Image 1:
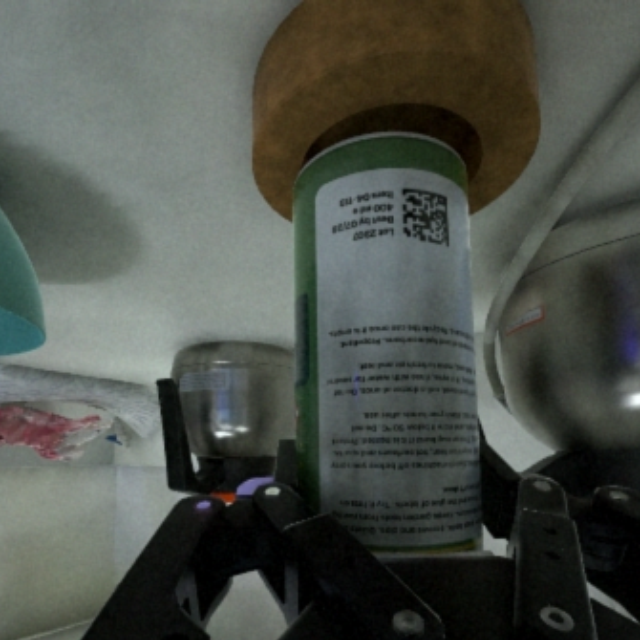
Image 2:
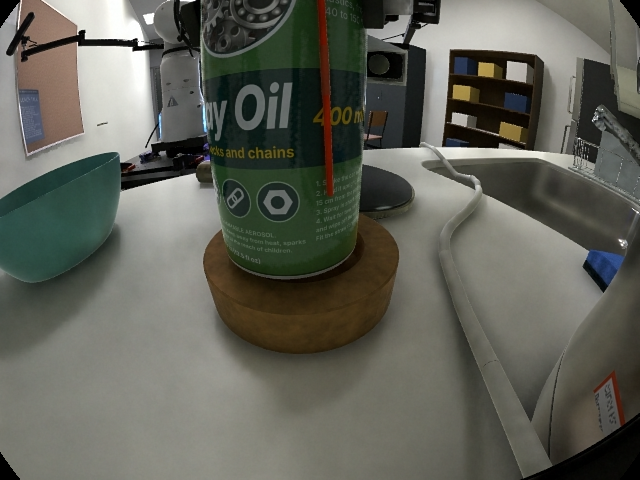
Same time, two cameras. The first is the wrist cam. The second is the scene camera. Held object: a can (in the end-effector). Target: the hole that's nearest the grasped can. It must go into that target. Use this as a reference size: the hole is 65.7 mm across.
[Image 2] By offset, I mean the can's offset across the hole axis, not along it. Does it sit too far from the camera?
No.
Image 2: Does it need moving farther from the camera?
Yes.
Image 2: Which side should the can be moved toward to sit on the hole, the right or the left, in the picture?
right
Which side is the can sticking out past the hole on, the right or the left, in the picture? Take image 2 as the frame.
left
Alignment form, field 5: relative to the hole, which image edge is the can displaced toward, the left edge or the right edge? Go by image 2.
Left edge
